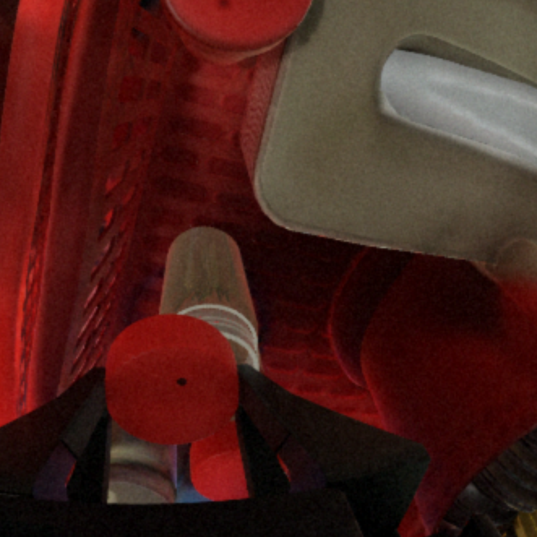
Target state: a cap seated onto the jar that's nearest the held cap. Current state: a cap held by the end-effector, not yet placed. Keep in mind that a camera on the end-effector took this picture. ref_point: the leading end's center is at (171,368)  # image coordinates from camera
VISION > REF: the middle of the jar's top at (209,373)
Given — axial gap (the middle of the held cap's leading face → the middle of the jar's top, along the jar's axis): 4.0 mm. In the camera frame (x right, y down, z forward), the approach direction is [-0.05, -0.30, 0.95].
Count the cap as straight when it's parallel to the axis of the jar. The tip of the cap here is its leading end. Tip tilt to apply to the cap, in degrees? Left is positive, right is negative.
-4°
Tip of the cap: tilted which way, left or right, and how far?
4° to the left
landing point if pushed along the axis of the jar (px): (171,361)
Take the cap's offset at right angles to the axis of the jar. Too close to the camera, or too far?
Too close.
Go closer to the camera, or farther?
Farther.
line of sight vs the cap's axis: 37°
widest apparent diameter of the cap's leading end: 129 px
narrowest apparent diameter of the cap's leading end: 101 px
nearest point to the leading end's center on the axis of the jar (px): (210,380)
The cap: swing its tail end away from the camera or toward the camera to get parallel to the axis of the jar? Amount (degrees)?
away, 1°
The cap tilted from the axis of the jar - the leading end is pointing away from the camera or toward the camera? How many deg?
away, 1°
